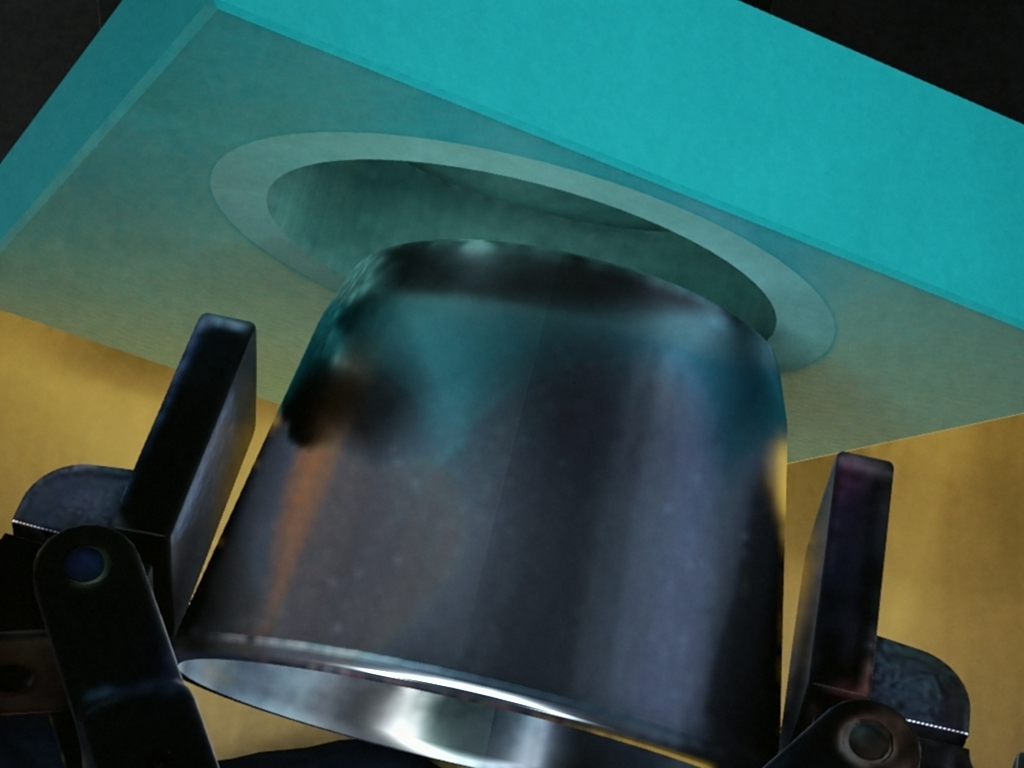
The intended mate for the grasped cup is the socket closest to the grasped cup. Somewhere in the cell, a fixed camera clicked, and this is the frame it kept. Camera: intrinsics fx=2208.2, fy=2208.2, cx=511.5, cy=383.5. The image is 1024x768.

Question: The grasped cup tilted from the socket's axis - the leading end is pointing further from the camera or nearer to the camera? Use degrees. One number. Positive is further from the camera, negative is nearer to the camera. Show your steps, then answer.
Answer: If it were straight, the grasped cup would be seen about 74° from end-on
It's seen about 73° from end-on
Its rear end leans 74 - 73 = 1° nearer to the camera, so its leading end points further from the camera
Answer: +1
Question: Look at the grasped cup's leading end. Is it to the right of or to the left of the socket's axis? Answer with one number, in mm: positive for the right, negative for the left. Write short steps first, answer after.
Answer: Leading end at [565, 317], socket at [519, 268]
Gap along the axis ≈ 2.9 mm
Pushed straight in, it lands at [571, 296]
Its miss has a component of 57.0 px to the right
Scale that way ≈ 7.71 px/mm
Offset = 57.0 / 7.71 = 7.4 mm
Answer: +7.4
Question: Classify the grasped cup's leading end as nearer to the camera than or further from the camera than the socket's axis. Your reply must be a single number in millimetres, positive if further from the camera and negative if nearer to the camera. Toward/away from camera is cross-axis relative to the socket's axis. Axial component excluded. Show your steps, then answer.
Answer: Leading end at [565, 317], socket at [519, 268]
Gap along the axis ≈ 2.9 mm
Pushed straight in, it lands at [571, 296]
Its miss has a component of 14.3 px further from the camera
Scale that way ≈ 2.25 px/mm
Offset = 14.3 / 2.25 = 6.4 mm
Answer: +6.4
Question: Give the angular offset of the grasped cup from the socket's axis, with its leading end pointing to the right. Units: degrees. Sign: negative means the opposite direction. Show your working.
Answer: Leading end at [565, 317]
50 mm back along its center line: [479, 690]
If it were straight, that would be at [470, 689]
The difference has a component of 8.8 px to the right
At about 8.0 px/mm, that's 8.8 / 8.0 = 1.1 mm
Its rear end leans asin(1.1 / 50) = 1° that way, so its leading end points to the left
Answer: -1
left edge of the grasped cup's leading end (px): [354, 267]
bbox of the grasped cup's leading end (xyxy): [355, 232, 779, 390]
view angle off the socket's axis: 73 deg
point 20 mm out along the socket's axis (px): [480, 415]
